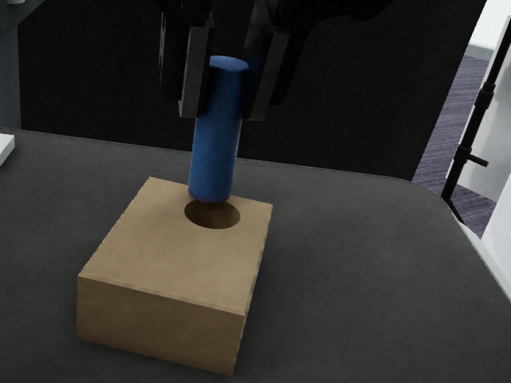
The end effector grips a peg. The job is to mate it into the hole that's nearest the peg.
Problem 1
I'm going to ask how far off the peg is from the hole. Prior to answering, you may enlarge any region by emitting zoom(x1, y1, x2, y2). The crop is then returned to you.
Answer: zoom(100, 0, 370, 270)
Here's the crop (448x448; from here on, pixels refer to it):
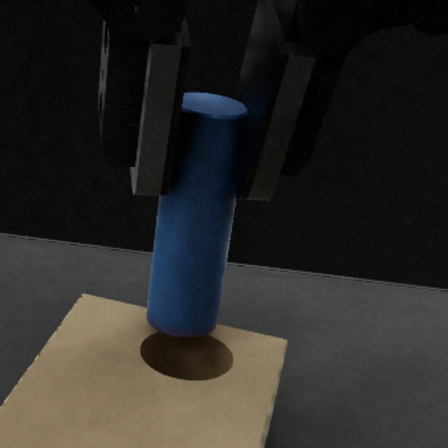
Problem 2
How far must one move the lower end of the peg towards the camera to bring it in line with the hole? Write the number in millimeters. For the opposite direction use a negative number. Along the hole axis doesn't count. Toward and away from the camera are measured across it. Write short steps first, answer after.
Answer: Bottom at (181, 321), hole at (187, 354)
Gap along the axis ≈ 0.9 mm
Pushed straight in, it lands at (180, 324)
Its miss has a component of 28.1 px farther from the camera
Scale that way ≈ 2.35 px/mm
Offset = 28.1 / 2.35 = 12.0 mm
Answer: 12.0
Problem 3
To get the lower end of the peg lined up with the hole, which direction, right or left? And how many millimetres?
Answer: Right, 2.3 mm
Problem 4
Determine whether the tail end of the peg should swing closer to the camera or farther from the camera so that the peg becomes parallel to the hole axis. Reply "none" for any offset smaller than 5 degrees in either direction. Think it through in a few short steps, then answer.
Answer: If it were straight, the peg would be seen about 60° from end-on
It's seen about 61° from end-on
Its tail end leans 61 - 60 = 1° farther from the camera, so its bottom points closer to the camera
Answer: none
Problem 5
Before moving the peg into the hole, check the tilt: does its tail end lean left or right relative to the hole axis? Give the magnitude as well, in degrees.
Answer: Left, 1 degree
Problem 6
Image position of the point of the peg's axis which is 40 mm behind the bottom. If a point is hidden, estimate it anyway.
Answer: (203, 151)
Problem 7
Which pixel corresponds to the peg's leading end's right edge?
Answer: (216, 326)
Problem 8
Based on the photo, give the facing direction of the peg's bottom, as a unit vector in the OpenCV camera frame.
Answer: [-0.15, 0.87, 0.46]
